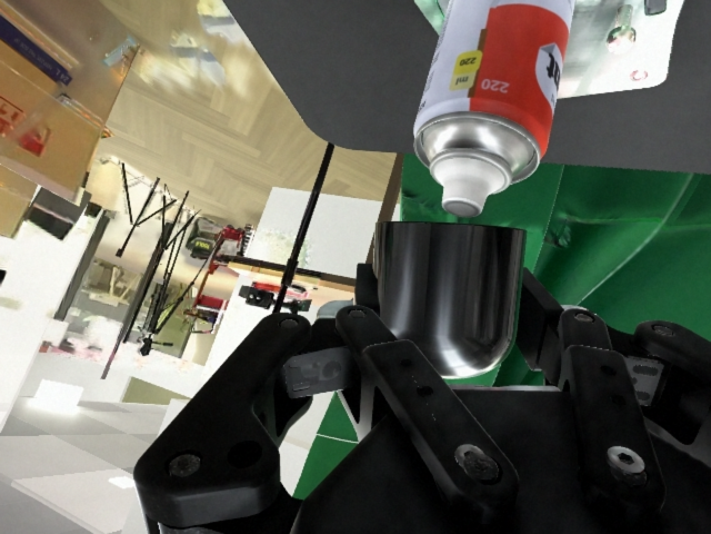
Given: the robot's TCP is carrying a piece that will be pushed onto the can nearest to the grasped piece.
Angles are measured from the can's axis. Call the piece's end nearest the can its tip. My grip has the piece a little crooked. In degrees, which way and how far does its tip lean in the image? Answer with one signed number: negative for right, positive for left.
9.2°

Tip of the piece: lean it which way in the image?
Right

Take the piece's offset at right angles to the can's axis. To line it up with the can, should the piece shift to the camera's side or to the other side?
the other side

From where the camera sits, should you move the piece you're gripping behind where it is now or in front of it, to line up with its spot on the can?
Behind

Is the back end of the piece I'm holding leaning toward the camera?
No.

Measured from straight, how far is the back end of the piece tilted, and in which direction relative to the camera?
19.3°, away from the camera

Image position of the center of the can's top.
(461,209)

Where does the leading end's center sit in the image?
(448,227)

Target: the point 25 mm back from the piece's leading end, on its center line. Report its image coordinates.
(443,295)

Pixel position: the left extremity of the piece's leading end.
(376,223)

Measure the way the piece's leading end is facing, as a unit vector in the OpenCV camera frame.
[0.06, -1.00, -0.05]

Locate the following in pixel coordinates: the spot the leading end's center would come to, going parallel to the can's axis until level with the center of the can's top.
(455,197)

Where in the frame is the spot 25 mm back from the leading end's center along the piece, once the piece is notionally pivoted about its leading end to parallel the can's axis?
(432,292)

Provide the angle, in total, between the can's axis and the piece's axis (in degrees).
21.3
